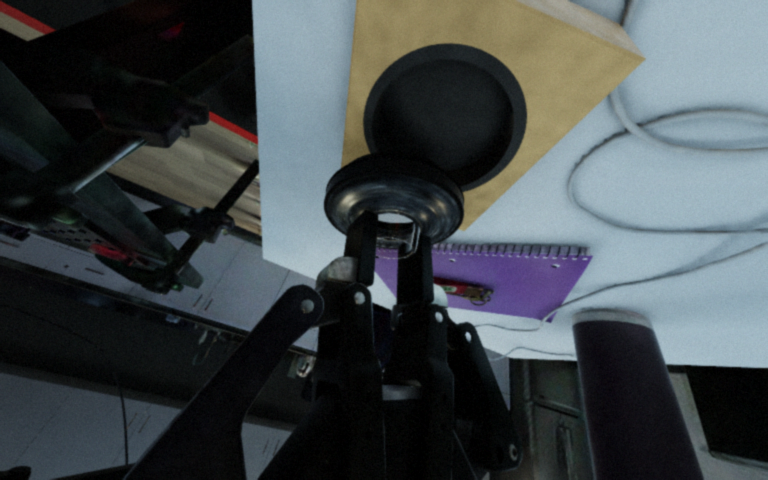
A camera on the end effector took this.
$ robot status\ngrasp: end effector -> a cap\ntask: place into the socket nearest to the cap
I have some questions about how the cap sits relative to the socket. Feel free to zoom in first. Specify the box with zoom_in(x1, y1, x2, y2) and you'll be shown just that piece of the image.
zoom_in(270, 0, 560, 290)
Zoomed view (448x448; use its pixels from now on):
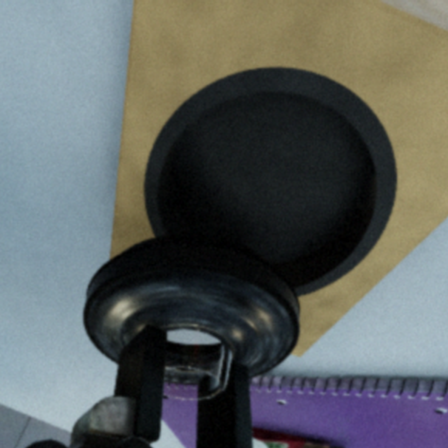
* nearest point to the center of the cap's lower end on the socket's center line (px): (244, 274)
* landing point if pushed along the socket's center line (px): (209, 250)
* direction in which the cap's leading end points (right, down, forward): [0.09, -0.88, 0.46]
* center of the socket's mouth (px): (257, 215)
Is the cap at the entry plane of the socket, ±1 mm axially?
no
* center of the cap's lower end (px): (191, 306)
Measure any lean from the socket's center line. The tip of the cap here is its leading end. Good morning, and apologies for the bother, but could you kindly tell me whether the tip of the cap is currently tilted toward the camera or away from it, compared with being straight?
Toward
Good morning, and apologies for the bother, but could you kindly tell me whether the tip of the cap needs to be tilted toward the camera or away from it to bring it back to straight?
Away
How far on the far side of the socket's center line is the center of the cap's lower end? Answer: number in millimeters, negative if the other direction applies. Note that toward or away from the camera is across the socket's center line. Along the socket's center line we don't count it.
21.5
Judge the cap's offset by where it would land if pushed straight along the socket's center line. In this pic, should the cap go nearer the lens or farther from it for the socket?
Nearer
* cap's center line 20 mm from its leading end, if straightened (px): (179, 347)
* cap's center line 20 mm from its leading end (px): (187, 350)
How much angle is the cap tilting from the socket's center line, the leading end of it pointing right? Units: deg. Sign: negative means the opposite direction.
-10
